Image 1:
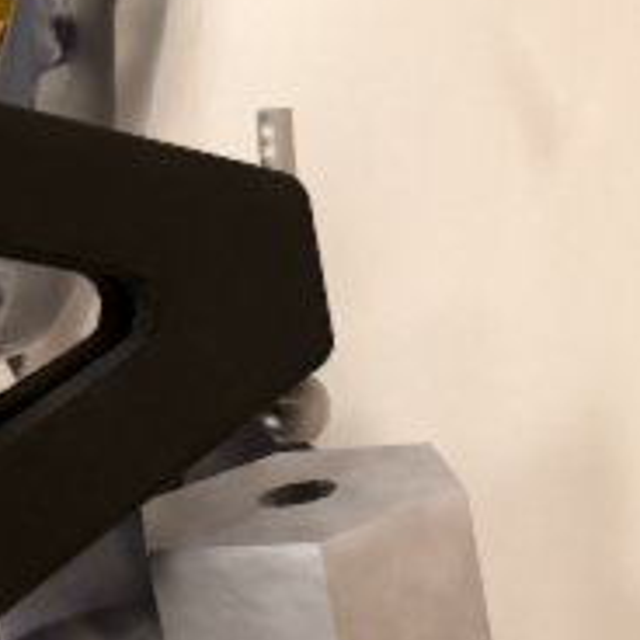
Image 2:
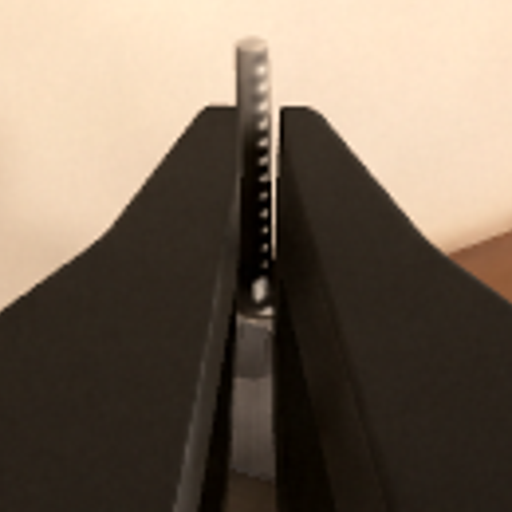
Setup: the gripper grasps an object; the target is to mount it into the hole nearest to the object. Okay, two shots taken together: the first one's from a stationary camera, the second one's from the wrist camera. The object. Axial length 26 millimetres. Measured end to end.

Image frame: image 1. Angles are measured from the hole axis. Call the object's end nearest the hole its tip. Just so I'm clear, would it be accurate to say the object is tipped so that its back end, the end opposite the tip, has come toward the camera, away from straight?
No
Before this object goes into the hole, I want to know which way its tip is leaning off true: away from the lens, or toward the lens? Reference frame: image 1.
Toward the lens
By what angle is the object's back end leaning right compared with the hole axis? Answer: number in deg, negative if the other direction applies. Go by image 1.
7
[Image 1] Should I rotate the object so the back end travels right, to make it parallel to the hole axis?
no
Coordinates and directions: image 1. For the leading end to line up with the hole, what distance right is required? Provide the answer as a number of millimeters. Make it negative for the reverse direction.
-0.8
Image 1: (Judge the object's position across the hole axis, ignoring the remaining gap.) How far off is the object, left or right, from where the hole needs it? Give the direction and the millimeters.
0.8 mm right
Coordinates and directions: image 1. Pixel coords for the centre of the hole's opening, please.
[296, 493]
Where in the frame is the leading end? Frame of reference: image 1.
[297, 440]
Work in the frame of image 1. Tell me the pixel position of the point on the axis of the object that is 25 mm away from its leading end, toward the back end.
[277, 121]
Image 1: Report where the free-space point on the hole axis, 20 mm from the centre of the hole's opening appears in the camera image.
[249, 248]
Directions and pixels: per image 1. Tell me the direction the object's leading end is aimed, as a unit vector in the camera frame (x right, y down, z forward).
[0.05, 0.99, 0.13]
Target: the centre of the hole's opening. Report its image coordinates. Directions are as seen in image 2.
[248, 351]
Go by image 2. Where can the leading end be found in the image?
[256, 311]
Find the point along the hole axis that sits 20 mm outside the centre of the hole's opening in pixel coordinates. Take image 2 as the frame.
[271, 181]
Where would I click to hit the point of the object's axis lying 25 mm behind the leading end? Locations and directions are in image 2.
[257, 54]
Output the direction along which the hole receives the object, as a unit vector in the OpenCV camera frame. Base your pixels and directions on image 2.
[-0.04, 0.79, 0.61]
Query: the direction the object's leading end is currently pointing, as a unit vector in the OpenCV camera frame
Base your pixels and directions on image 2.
[0.04, 0.89, 0.46]
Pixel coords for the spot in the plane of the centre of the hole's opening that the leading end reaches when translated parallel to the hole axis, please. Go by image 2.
[251, 345]
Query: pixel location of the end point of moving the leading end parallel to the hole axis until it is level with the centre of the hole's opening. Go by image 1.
[306, 491]
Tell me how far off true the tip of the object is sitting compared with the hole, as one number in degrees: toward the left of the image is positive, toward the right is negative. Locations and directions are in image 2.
-6°
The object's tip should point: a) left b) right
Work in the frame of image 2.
a
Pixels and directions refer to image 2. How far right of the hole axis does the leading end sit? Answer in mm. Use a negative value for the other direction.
0.2
